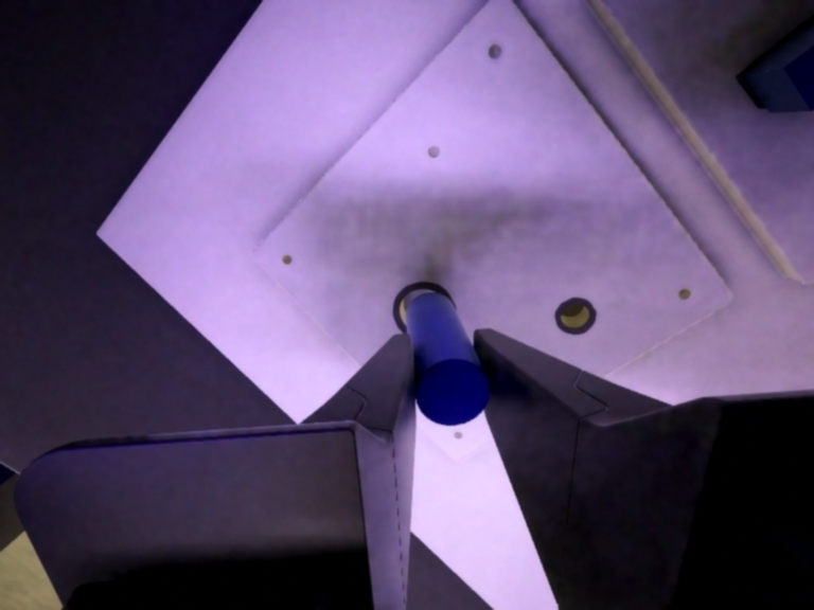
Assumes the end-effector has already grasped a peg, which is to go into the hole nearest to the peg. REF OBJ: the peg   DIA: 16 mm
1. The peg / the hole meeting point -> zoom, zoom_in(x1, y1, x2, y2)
zoom_in(320, 210, 550, 440)
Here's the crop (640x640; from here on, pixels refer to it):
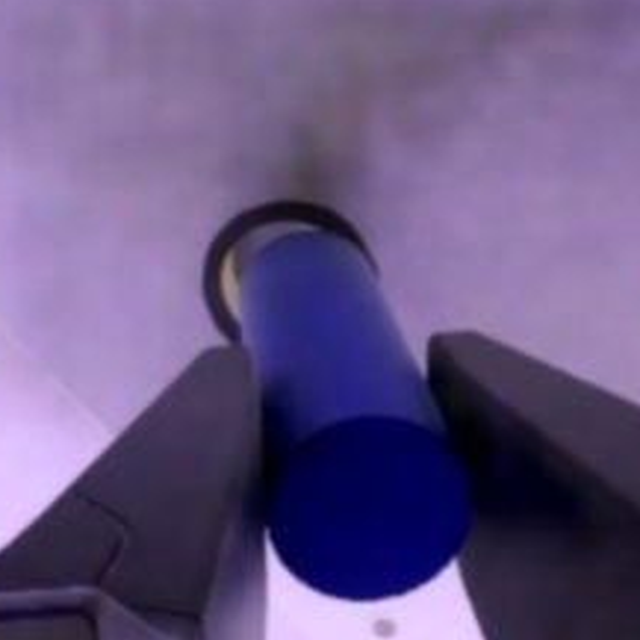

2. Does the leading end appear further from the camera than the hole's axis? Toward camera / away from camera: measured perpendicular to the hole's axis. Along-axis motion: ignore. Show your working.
Leading end at (307, 295), hole at (289, 286)
Gap along the axis ≈ 9.9 mm
Pushed straight in, it lands at (317, 263)
Its miss has a component of 30.8 px nearer to the camera
Scale that way ≈ 7.51 px/mm
Offset = 30.8 / 7.51 = 4.1 mm
So: no

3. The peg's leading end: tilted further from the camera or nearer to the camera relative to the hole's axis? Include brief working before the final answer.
Leading end at (307, 295)
30 mm back along its center line: (339, 405)
If it were straight, that would be at (268, 424)
The difference has a component of 36.2 px nearer to the camera
At about 9.55 px/mm, that's 36.2 / 9.55 = 3.8 mm
Its tail end leans asin(3.8 / 30) = 7° that way, so its leading end points further from the camera
So: further

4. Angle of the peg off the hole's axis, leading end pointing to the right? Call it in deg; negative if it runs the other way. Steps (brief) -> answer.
Leading end at (307, 295)
30 mm back along its center line: (339, 405)
If it were straight, that would be at (268, 424)
The difference has a component of 60.7 px to the right
At about 10.96 px/mm, that's 60.7 / 10.96 = 5.5 mm
Its tail end leans asin(5.5 / 30) = 11° that way, so its leading end points to the left
So: -11
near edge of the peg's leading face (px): (326, 230)
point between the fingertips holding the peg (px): (323, 397)
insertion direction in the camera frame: [0.17, -0.37, 0.91]
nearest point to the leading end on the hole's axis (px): (278, 320)
